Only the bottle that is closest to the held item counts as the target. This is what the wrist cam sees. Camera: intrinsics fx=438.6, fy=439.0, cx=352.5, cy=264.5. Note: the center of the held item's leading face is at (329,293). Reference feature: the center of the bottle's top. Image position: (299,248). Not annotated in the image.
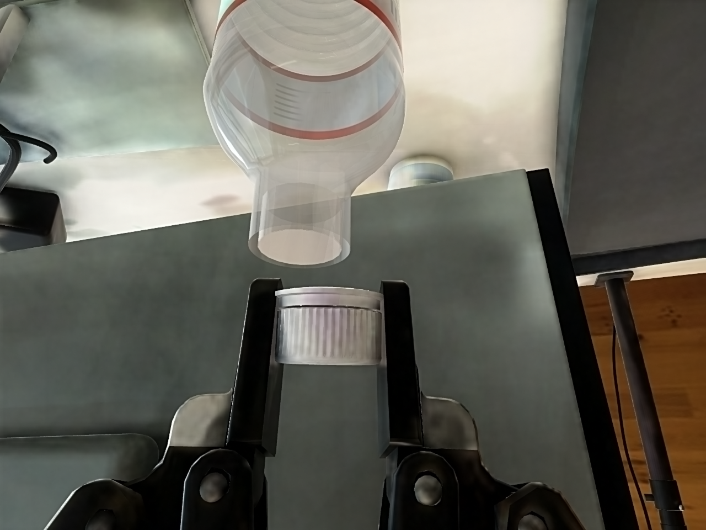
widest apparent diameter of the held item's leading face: 114 px
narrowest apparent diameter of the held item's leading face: 15 px
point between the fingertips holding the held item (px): (330,294)
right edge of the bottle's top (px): (341,250)
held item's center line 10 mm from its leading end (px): (328,335)
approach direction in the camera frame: [0.00, -0.92, 0.39]
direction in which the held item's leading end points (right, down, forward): [0.02, -0.98, 0.20]
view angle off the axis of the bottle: 65 degrees
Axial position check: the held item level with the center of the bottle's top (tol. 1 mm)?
no
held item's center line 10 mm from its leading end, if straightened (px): (328,334)
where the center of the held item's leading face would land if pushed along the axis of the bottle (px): (330,240)
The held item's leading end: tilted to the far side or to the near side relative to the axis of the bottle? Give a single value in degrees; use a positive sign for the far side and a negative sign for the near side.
-12
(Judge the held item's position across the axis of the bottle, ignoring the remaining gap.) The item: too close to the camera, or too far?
Too close
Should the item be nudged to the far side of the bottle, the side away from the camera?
Yes
